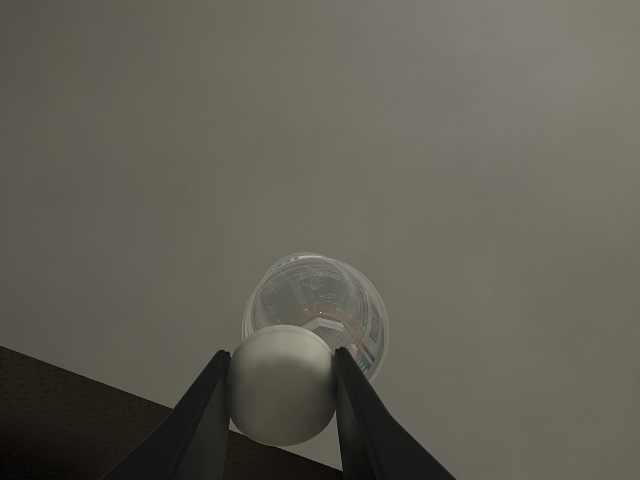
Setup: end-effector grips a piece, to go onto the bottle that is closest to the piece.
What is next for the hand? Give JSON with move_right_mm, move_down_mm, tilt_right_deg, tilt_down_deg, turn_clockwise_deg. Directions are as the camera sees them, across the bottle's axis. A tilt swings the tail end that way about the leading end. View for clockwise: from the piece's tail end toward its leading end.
{"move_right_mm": 13.8, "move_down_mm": 4.0, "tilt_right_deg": 0, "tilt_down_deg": -17, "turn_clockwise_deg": 0}
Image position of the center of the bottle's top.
[324, 355]
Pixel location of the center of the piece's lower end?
[282, 374]
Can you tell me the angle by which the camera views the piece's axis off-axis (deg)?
31 degrees
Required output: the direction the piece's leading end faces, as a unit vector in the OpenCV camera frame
[-0.06, -0.28, 0.96]
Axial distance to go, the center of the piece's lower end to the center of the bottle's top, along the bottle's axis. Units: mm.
Unclear when looking along the axis: roughly 26 to 44 mm. A look from the side would settle it.
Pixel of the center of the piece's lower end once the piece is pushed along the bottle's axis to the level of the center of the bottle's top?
[283, 344]
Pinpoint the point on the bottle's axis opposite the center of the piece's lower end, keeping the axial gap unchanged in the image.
[335, 388]
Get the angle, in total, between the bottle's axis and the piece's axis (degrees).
17 degrees
